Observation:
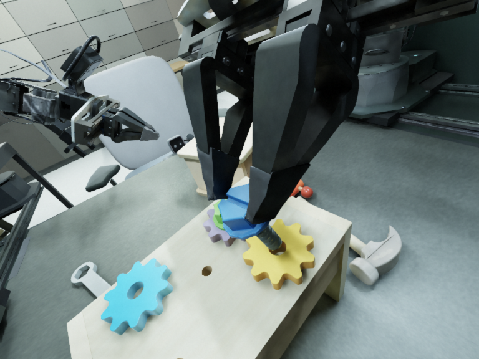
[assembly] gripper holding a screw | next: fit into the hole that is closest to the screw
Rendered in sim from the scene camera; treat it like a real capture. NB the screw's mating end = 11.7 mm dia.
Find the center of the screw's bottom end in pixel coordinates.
(275, 243)

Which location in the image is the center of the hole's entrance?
(277, 247)

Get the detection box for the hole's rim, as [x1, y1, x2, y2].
[268, 239, 286, 255]

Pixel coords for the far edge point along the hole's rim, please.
(275, 239)

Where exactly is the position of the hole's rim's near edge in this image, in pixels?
(279, 255)

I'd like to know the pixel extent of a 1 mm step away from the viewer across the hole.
1.2

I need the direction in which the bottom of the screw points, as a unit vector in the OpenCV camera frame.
[0.49, 0.61, 0.62]

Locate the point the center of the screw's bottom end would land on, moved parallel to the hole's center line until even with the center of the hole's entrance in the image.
(276, 247)

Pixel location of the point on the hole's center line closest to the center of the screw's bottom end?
(276, 243)

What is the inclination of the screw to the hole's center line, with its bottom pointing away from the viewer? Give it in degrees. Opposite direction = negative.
5

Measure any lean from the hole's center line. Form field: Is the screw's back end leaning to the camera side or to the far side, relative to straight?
The back end leans 5° to the camera side.
